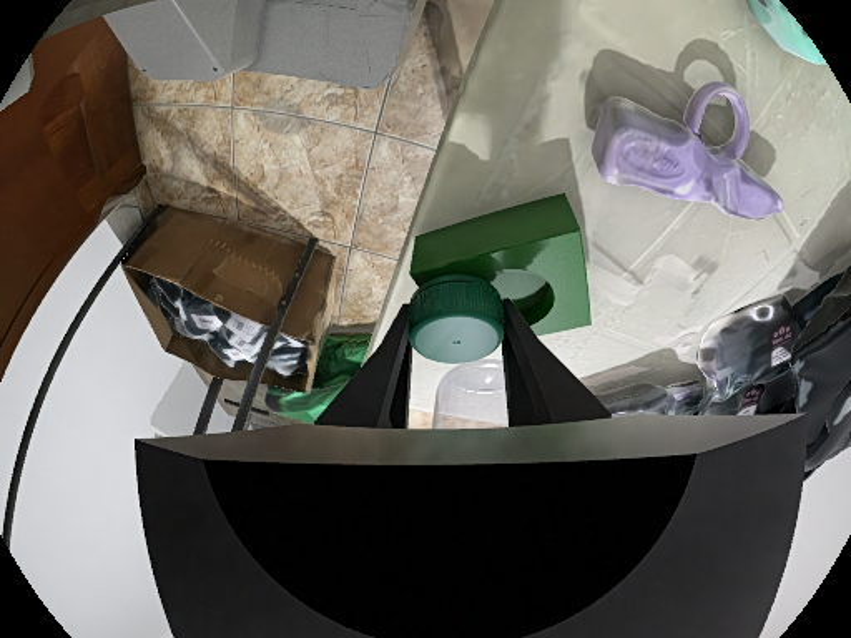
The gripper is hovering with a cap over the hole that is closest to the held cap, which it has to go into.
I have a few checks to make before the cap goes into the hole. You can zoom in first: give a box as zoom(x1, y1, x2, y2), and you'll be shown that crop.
zoom(250, 180, 600, 530)
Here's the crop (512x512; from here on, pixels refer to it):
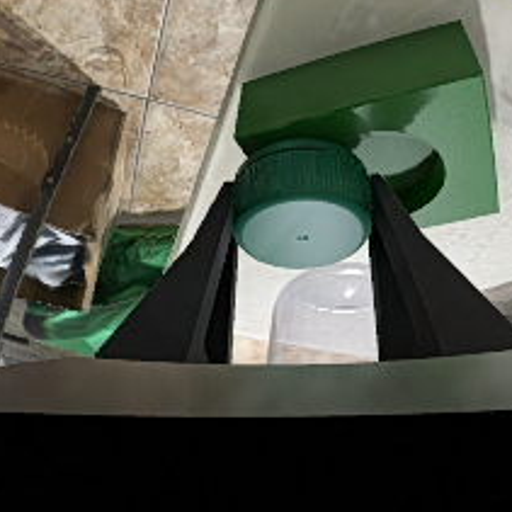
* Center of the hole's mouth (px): [376, 181]
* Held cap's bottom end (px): [301, 187]
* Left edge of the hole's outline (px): [305, 183]
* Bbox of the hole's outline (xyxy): [306, 131, 445, 221]
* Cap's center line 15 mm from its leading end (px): [303, 226]
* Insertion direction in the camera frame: [0.08, -0.80, 0.59]
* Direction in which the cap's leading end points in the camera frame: [0.02, -0.79, 0.61]
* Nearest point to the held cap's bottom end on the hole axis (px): [376, 187]
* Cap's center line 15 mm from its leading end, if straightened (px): [300, 226]
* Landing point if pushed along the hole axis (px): [301, 181]
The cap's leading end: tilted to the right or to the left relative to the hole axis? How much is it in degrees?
Left, 3.7°
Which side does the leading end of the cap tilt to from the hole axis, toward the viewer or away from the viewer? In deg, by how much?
Away, 0.4°
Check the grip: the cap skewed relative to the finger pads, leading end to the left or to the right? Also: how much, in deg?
Left, 0.5°
